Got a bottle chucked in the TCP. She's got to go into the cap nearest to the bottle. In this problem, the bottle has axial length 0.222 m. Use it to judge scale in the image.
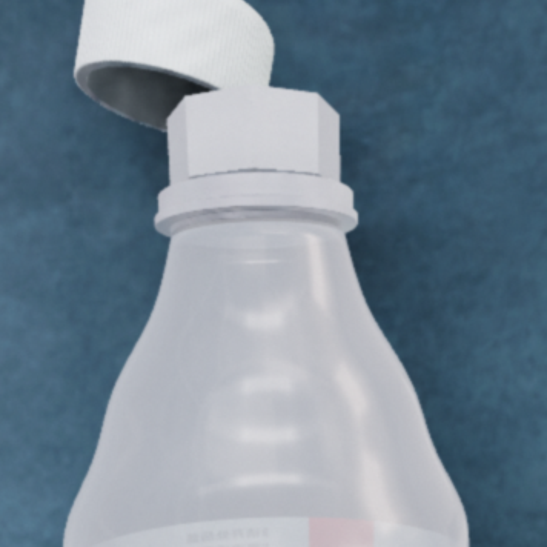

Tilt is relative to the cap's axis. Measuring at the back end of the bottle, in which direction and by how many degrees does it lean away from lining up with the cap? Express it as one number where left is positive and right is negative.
-12.8°

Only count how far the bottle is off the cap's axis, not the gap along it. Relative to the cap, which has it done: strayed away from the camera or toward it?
toward
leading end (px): (253, 116)
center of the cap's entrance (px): (169, 105)
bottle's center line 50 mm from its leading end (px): (262, 441)
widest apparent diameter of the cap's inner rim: 170 px
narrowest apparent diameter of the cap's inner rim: 53 px
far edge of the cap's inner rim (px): (169, 129)
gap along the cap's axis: 3 mm
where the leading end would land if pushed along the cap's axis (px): (256, 95)
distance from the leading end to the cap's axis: 20 mm
